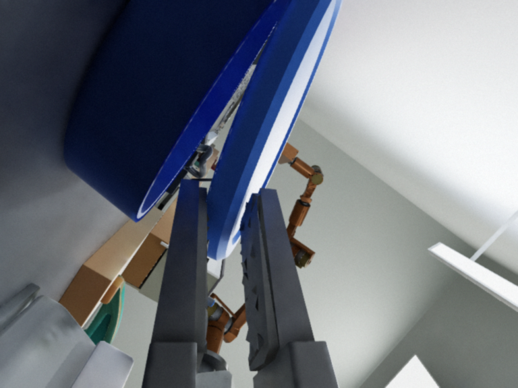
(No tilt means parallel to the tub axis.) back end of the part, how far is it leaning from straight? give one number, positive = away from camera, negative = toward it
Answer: -11°

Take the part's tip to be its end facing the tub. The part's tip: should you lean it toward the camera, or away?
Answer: toward

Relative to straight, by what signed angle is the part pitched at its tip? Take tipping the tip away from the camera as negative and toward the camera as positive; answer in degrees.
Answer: -11°

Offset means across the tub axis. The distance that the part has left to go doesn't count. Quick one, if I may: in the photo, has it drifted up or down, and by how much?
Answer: Up, 6.2 mm

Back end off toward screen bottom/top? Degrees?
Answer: Toward screen top, 12°
